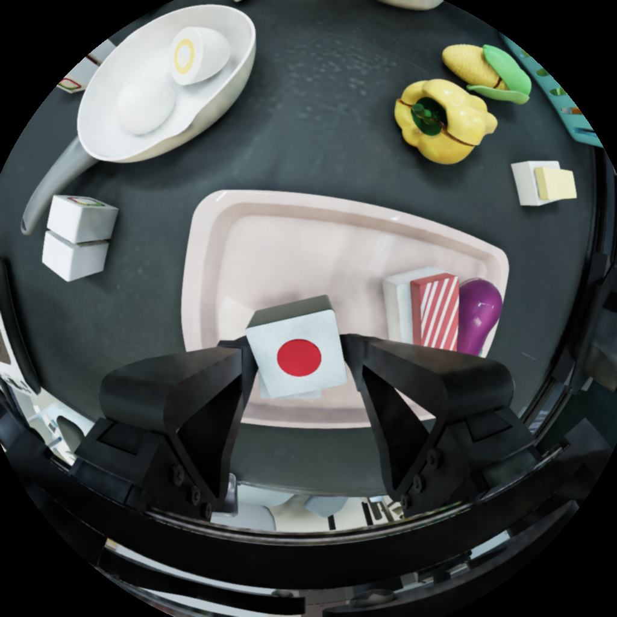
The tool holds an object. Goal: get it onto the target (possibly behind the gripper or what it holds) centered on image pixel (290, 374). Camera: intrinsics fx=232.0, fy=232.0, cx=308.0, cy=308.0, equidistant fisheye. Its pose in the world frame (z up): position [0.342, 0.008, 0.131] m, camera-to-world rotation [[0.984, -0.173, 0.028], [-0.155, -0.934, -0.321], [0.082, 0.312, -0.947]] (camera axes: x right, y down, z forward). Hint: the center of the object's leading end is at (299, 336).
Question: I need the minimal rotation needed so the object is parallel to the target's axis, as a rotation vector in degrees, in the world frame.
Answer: [-1, 3, 0]
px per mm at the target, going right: 1.8
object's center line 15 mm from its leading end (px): (299, 351)
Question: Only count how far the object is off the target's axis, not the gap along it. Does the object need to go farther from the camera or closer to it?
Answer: Farther from the camera, by 24.3 mm.
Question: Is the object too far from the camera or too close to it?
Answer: Too close to the camera, by 24.3 mm.
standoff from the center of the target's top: 2.8 mm
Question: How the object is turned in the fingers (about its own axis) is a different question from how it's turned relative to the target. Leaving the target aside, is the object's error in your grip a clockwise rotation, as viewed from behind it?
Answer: No
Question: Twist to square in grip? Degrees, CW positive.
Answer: +13°
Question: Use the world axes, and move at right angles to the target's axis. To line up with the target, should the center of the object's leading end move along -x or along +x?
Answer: -x
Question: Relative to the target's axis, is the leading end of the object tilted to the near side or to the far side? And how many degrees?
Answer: near side, 1 degree
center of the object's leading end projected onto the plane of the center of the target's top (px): (299, 334)
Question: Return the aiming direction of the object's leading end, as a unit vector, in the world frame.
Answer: [0.06, 0.01, -1.00]
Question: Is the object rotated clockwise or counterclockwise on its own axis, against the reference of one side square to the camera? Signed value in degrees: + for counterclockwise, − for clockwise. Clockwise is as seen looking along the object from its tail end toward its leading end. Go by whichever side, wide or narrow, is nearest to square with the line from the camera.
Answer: +15
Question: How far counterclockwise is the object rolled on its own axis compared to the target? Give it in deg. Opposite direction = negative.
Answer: +16
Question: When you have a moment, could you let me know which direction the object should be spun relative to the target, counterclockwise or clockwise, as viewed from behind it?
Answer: Clockwise
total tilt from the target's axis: 3 degrees
